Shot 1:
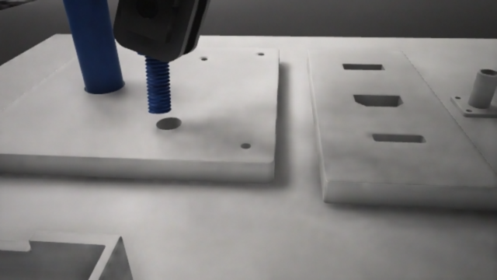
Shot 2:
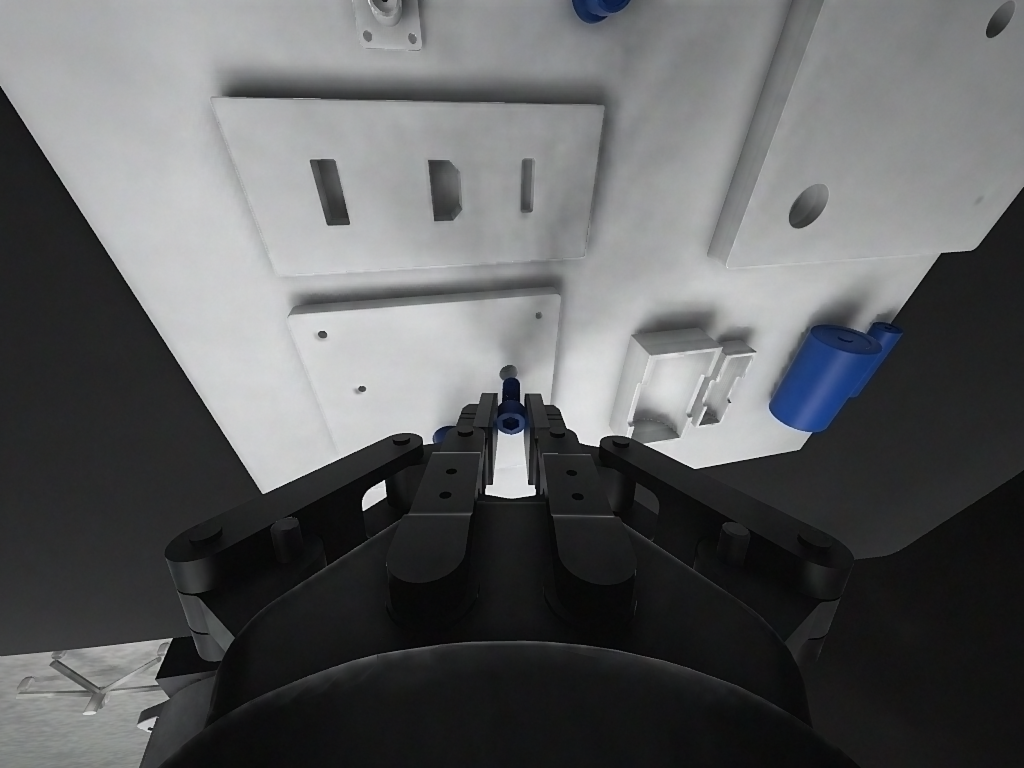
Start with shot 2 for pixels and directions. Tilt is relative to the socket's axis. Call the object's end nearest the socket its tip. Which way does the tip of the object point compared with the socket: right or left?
Right
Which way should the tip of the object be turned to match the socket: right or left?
Left
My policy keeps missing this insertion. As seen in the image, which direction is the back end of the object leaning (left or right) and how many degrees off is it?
Left, 12 degrees
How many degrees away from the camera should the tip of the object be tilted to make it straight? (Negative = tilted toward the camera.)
-5°
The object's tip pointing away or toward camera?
away
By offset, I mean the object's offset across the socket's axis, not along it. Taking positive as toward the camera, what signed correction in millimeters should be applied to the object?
+2.6 mm
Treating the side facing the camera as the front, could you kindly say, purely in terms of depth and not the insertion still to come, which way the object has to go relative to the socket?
Toward the front
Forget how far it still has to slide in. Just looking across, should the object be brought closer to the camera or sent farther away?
closer
